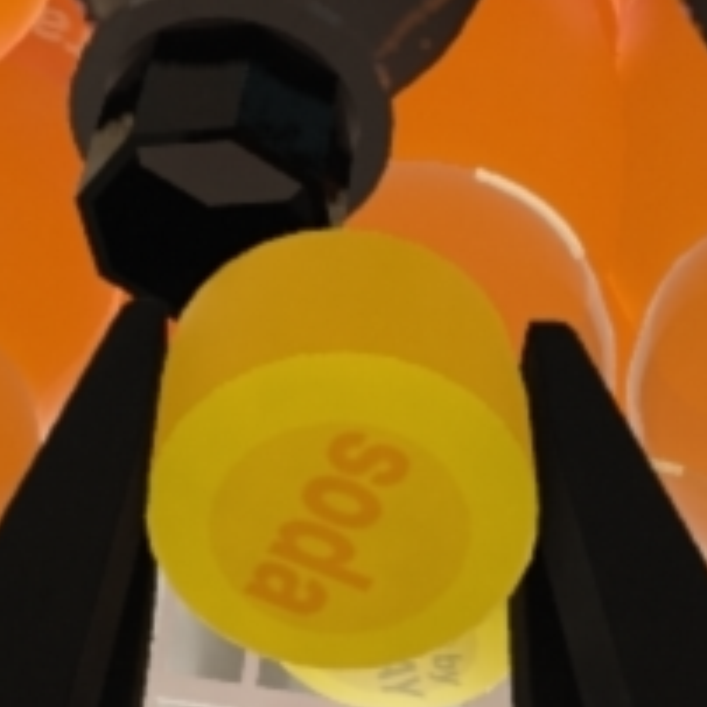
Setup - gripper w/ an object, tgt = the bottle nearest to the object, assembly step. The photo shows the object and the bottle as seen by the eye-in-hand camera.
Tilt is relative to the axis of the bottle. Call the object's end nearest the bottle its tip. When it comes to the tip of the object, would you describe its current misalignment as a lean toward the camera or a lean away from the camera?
Away
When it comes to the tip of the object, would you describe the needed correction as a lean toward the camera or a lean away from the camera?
Toward
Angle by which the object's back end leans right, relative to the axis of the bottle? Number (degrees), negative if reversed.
+3
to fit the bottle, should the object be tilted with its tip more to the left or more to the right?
right
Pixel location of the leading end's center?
(340, 383)
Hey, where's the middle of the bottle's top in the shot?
(206, 231)
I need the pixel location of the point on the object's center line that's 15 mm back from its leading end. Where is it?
(341, 496)
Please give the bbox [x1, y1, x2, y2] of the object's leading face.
[165, 228, 516, 525]
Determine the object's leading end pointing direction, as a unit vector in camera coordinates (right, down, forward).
[0.04, -0.45, 0.89]
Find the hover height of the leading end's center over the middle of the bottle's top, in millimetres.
15 mm
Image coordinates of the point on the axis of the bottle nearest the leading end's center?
(179, 355)
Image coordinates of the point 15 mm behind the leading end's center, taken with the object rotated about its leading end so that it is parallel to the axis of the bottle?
(322, 529)
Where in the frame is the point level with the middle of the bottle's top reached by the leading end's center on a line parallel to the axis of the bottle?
(355, 257)
